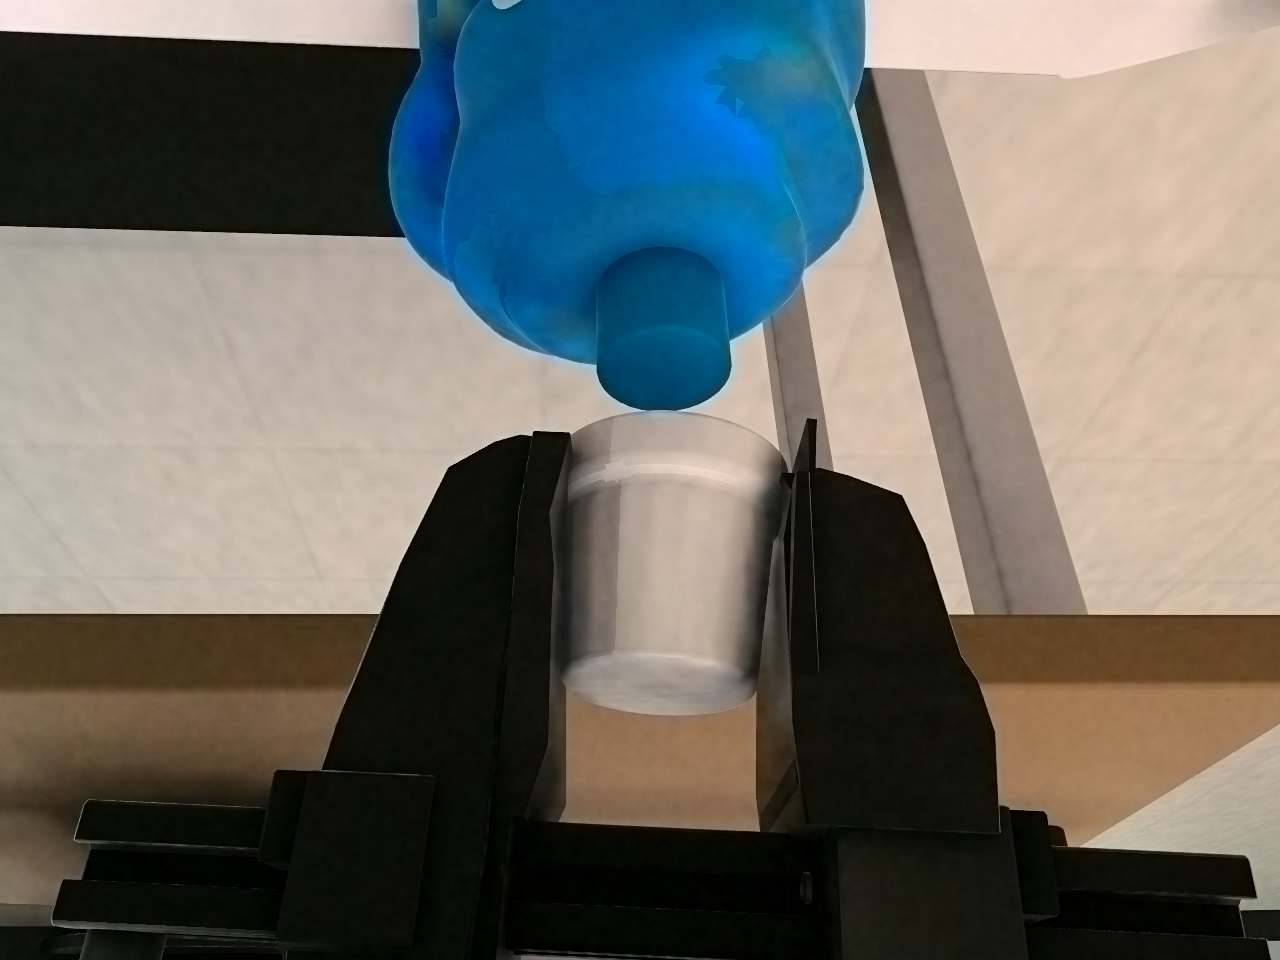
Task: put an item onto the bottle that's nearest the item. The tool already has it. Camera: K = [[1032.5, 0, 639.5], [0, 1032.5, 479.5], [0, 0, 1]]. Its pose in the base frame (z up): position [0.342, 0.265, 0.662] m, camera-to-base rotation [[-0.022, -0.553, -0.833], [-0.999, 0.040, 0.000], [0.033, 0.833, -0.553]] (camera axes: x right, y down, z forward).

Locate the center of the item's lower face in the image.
(670, 470)
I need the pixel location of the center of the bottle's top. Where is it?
(664, 373)
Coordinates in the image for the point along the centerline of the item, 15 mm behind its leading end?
(663, 601)
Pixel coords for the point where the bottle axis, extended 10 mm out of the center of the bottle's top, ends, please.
(668, 444)
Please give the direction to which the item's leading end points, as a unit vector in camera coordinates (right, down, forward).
[0.07, -0.88, 0.47]
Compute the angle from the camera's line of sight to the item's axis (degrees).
61.0
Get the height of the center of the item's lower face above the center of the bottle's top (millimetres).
13
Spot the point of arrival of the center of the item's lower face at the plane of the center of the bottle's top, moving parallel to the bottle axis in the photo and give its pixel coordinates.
(664, 373)
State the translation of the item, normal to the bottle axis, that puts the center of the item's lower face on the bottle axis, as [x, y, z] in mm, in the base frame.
[0.1, 0.1, 0.0]
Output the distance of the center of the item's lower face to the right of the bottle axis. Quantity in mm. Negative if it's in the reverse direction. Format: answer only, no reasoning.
0
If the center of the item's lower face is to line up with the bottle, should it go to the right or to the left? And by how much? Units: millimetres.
0 mm
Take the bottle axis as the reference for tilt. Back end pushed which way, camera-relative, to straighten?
Toward the camera.
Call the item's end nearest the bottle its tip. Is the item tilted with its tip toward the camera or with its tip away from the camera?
It's tilted 4.9° with its tip toward the camera.
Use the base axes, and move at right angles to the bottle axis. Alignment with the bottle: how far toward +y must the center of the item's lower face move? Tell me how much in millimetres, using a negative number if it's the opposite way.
0
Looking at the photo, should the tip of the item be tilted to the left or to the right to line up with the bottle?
To the left.
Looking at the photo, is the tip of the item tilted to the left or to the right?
To the right.
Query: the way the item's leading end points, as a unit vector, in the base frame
[0.09, -0.10, -0.99]
